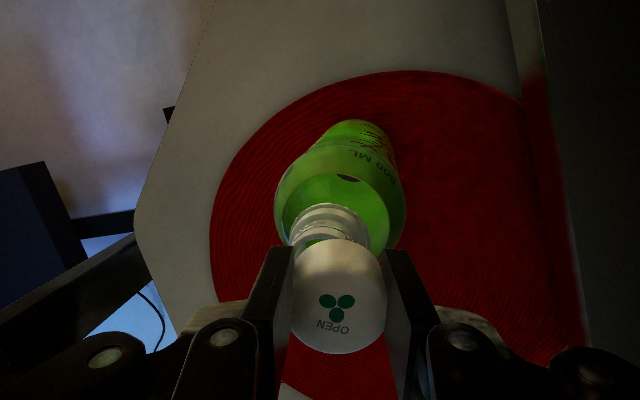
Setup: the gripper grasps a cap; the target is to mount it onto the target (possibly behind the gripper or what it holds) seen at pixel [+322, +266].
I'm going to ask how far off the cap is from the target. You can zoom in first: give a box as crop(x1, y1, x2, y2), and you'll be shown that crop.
crop(260, 200, 440, 380)
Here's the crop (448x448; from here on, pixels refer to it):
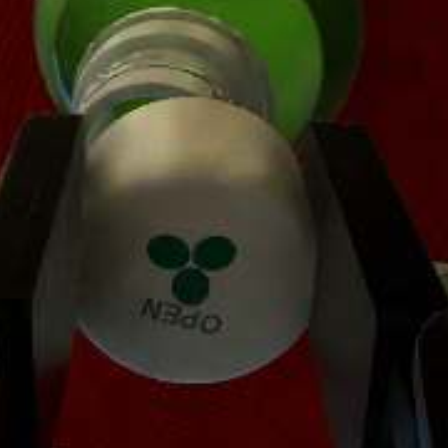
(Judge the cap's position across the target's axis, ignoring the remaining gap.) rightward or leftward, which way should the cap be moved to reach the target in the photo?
leftward
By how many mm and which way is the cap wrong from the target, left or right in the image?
5.8 mm right
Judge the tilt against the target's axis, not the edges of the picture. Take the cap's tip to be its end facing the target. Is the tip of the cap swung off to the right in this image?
No.
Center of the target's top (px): [154, 165]
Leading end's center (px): [190, 199]
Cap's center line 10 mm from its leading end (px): [191, 242]
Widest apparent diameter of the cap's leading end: 230 px
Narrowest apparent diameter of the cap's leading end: 202 px
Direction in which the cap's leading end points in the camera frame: [0.04, -0.30, 0.95]
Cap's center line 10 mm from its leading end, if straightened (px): [181, 242]
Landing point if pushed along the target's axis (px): [196, 171]
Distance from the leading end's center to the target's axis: 5.8 mm
